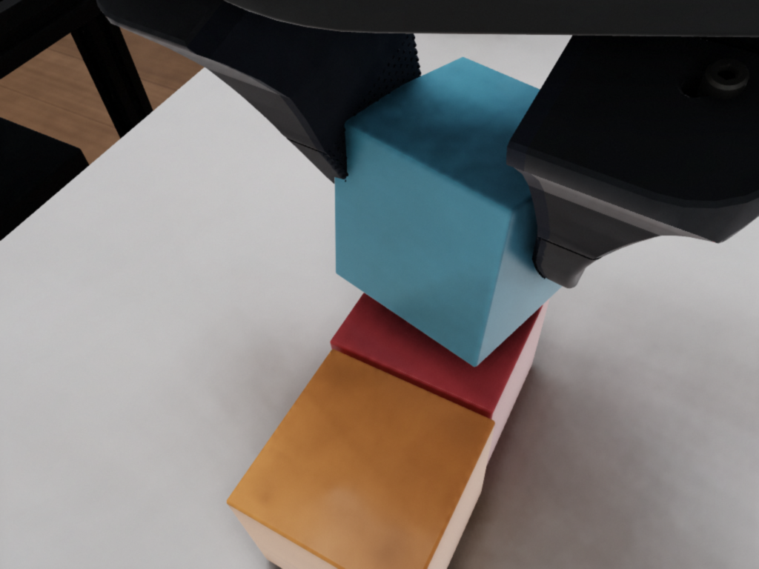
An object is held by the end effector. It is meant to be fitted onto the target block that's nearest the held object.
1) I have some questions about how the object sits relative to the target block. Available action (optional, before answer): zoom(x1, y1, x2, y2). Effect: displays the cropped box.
zoom(240, 60, 670, 490)
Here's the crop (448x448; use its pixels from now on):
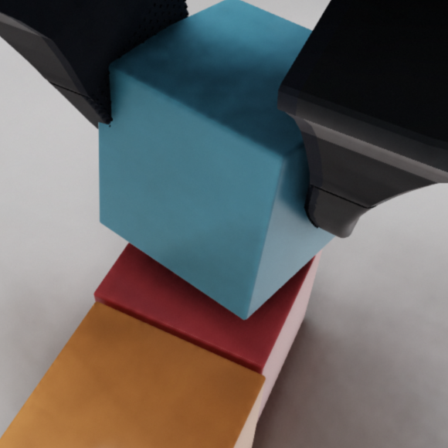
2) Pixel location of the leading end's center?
(225, 223)
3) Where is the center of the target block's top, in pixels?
(213, 259)
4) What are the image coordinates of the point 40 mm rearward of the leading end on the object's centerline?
(253, 61)
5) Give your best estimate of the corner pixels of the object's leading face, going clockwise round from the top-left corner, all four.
(98, 222), (210, 147), (350, 223), (246, 323)
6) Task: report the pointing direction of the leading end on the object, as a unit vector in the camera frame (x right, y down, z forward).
[-0.04, 0.72, 0.69]
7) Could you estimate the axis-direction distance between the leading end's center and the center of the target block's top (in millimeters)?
5.8 mm
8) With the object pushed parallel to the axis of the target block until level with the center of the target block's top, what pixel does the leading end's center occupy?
(224, 239)
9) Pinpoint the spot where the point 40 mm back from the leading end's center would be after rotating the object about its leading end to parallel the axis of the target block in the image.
(235, 79)
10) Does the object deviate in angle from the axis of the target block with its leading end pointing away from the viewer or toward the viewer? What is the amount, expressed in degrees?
Toward, 9 degrees
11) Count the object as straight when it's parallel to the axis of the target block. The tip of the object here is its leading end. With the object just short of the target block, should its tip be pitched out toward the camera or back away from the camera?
Back away from the camera
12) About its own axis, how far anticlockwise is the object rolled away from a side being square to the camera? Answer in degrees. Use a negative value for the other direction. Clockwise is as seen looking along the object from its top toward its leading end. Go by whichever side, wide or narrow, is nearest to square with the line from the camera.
-31
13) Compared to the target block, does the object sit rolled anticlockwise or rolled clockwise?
Clockwise
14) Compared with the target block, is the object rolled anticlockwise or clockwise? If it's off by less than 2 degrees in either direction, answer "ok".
Clockwise
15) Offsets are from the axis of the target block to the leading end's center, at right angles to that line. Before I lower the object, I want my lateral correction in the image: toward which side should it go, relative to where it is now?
The left.
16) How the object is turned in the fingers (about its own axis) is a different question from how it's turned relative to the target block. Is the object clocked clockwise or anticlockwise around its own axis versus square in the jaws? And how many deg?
Clockwise, 10 degrees
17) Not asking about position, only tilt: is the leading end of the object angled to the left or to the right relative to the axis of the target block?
Left
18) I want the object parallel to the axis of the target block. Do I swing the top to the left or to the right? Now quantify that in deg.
Left, 5 degrees
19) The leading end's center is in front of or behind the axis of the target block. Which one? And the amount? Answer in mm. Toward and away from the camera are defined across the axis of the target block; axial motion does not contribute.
Behind, 5.9 mm
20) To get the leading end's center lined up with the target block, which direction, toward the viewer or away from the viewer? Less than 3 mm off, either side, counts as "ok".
Toward
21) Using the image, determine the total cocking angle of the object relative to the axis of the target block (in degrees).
10 degrees
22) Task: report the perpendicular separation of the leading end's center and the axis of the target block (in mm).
6.3 mm
